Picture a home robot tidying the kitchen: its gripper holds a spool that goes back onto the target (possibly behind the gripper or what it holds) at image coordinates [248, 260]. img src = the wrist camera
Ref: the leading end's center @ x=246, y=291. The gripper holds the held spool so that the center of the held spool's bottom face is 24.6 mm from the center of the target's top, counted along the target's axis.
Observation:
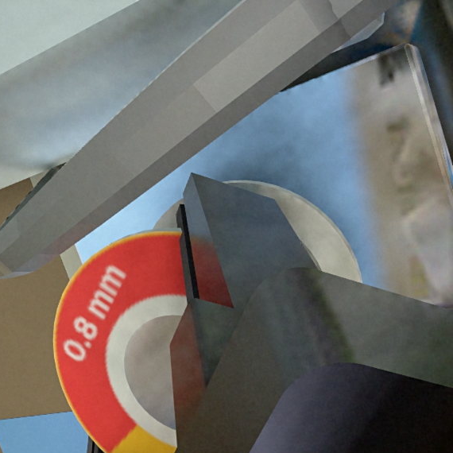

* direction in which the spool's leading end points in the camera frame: [0.34, -0.31, 0.89]
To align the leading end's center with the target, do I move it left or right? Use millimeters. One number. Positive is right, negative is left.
-8.1
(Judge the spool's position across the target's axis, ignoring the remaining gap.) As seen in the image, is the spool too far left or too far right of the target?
Too far right
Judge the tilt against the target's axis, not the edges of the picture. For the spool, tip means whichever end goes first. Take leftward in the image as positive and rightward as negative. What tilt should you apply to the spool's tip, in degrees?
-3.5°
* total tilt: 4.2 degrees
